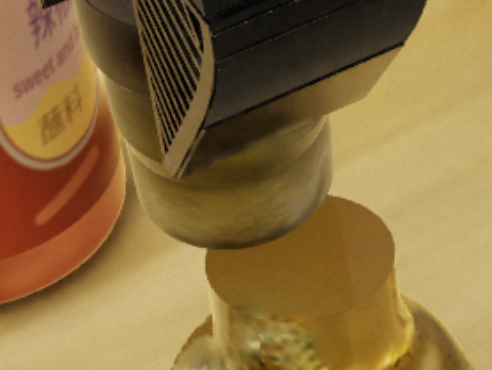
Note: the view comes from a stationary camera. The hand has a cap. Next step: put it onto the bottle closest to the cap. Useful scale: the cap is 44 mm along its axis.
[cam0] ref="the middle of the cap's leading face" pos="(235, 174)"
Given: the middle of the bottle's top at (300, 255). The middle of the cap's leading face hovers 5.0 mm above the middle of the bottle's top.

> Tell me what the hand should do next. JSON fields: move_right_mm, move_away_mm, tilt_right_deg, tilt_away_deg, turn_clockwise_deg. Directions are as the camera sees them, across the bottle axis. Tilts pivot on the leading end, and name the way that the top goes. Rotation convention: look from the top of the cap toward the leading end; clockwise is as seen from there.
{"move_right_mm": 6.8, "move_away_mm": -12.2, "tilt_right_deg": 1, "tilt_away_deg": 8, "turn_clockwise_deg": 0}
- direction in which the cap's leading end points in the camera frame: [0.11, 0.67, 0.73]
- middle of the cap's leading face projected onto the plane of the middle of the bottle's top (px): (239, 202)
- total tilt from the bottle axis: 8°
